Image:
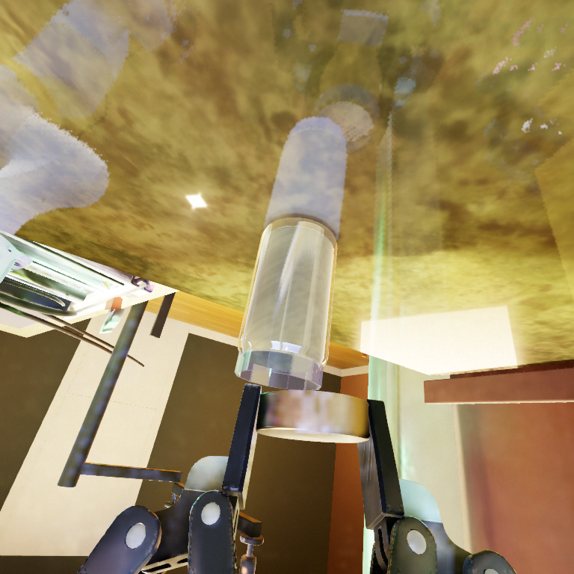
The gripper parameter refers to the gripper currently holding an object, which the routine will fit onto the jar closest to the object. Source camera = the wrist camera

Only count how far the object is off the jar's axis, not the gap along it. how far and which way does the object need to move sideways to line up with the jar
16 mm left
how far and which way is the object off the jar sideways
16 mm right
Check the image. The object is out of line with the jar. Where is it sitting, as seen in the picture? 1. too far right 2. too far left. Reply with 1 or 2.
1
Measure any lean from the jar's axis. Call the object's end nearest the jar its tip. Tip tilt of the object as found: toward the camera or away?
As found, the tip is tilted 4° away from the camera.
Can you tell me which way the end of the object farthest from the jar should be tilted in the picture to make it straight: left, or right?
Left
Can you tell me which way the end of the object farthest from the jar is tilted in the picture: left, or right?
Right
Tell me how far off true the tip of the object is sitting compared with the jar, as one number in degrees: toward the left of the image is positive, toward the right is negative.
4°
